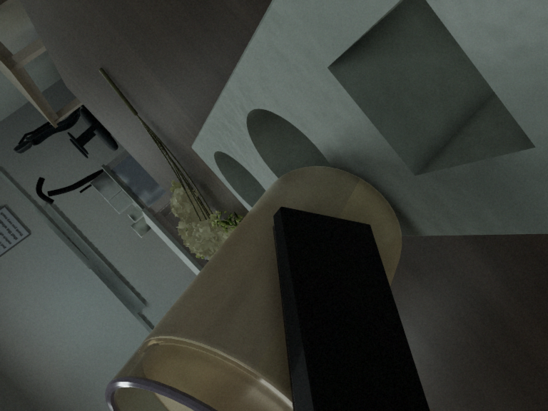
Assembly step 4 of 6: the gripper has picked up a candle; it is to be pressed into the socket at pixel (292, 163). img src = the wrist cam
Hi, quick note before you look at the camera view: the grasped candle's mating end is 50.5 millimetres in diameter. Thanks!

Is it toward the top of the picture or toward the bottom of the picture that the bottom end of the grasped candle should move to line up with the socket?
Up
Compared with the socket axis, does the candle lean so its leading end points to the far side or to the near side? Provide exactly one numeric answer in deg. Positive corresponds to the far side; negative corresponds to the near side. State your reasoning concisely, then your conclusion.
If it were straight, the candle would be seen about 71° from end-on
It's seen about 43° from end-on
Its back end leans 71 - 43 = 28° to the near side, so its leading end points to the far side
Final answer: 28
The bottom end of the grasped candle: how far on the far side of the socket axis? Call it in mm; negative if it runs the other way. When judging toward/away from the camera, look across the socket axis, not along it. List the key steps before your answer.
Leading end at (330, 225), socket at (292, 163)
Gap along the axis ≈ 11.7 mm
Pushed straight in, it lands at (352, 203)
Its miss has a component of 13.8 px to the near side
Scale that way ≈ 1.03 px/mm
Offset = 13.8 / 1.03 = 13.4 mm
Final answer: -13.4
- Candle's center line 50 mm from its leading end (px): (268, 336)
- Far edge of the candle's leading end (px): (298, 258)
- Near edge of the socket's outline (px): (309, 138)
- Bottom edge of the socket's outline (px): (339, 209)
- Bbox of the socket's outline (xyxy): [246, 108, 343, 211]
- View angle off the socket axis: 69°
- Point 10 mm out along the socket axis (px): (275, 179)
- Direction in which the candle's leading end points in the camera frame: [0.43, -0.57, 0.70]
